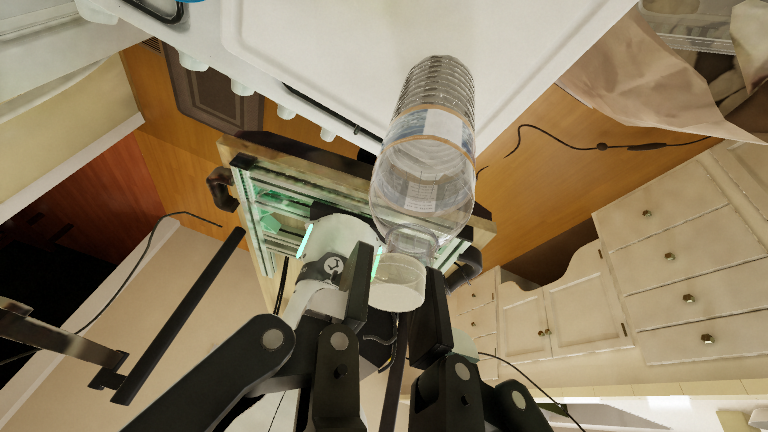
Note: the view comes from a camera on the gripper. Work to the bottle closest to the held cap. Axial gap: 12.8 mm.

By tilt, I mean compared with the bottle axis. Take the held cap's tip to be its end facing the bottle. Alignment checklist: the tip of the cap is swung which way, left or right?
left
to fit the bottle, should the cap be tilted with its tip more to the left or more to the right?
right
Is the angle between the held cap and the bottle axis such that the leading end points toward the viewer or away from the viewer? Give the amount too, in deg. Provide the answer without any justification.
1 deg away
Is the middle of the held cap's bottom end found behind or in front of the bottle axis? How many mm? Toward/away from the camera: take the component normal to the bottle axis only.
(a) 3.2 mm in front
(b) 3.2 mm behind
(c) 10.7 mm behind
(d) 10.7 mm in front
d
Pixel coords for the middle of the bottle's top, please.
(408, 261)
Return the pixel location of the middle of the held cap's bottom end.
(394, 270)
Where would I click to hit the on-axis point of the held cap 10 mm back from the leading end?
(392, 291)
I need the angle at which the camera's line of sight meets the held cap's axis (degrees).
59
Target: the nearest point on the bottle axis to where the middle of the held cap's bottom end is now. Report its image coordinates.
(404, 284)
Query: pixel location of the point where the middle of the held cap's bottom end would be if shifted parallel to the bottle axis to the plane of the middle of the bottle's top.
(399, 246)
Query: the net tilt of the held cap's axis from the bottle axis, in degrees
5
